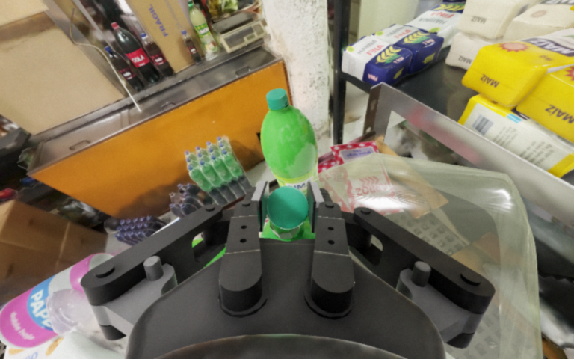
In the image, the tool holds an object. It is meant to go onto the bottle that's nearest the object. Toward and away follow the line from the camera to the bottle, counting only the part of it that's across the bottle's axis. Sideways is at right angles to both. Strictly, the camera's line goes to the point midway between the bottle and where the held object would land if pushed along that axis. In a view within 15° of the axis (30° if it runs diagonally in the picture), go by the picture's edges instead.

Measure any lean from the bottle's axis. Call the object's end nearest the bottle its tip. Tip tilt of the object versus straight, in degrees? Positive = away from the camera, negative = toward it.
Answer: +24°

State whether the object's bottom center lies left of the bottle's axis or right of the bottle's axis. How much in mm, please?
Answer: Right, 7 mm

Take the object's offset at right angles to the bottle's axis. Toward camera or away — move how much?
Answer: 3 mm away from the camera.

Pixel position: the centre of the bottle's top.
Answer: (283, 219)

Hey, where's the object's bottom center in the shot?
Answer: (287, 209)

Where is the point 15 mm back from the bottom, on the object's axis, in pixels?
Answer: (287, 206)

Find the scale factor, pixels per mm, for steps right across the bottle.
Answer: 1.2

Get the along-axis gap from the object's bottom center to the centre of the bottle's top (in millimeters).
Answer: 19 mm

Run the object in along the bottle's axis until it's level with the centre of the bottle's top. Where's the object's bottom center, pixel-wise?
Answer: (291, 219)

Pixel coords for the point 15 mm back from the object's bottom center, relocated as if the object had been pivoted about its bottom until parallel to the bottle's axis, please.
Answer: (283, 199)
